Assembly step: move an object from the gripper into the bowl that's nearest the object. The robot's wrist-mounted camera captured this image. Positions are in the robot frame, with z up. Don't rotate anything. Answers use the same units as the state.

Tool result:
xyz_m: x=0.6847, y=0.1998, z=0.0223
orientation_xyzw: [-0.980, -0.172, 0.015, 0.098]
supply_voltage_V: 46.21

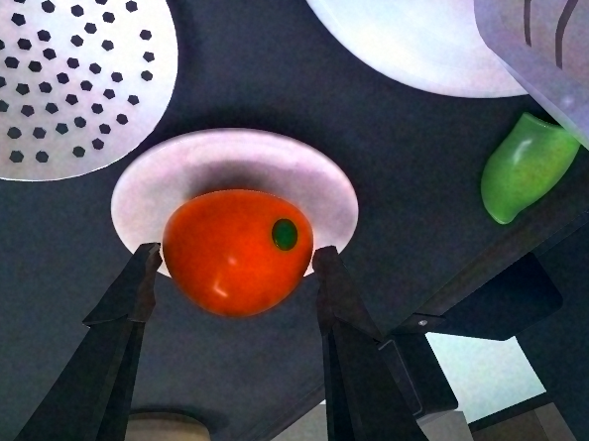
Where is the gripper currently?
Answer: x=0.6847, y=0.1998, z=0.0223
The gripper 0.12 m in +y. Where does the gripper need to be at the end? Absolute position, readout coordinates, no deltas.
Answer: x=0.6847, y=0.3198, z=0.0223
